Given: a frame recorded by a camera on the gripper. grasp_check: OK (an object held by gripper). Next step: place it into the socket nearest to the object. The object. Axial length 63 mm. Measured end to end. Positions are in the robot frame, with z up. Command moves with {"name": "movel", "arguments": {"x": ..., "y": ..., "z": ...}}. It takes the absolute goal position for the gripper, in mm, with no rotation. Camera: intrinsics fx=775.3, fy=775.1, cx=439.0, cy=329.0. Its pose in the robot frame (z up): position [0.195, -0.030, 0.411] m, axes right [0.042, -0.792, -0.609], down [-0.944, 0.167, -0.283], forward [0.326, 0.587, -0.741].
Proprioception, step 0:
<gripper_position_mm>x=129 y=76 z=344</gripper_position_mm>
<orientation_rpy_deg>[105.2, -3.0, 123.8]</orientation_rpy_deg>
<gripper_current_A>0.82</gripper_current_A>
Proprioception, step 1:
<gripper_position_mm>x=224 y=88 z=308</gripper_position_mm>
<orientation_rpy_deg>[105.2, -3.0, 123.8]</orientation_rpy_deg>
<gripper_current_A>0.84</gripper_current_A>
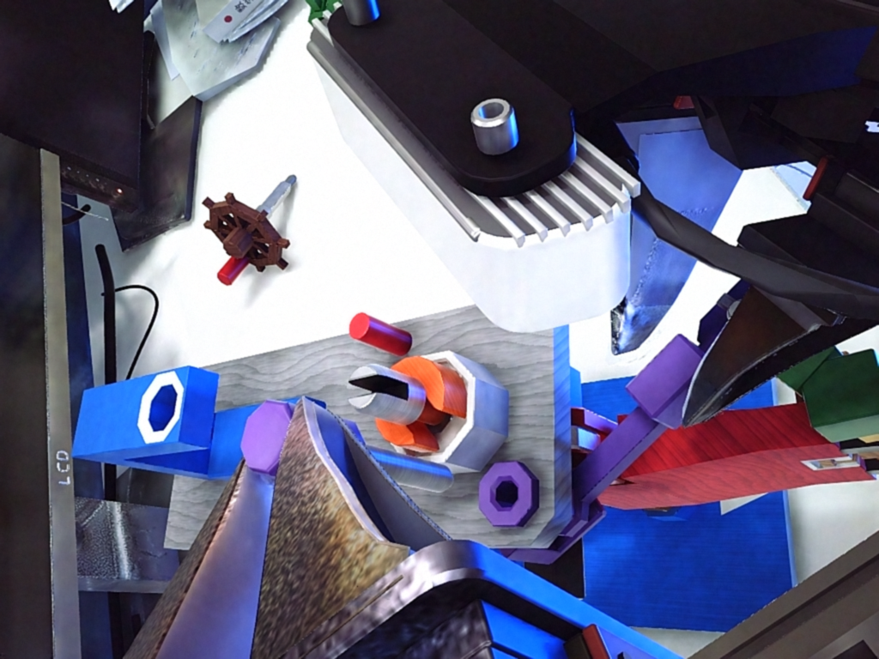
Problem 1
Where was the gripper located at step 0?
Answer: x=129 y=76 z=344
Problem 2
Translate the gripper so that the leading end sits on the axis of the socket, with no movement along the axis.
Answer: {"name": "movel", "arguments": {"x": 224, "y": 90, "z": 308}}
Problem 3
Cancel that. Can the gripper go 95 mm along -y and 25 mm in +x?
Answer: {"name": "movel", "arguments": {"x": 249, "y": -7, "z": 308}}
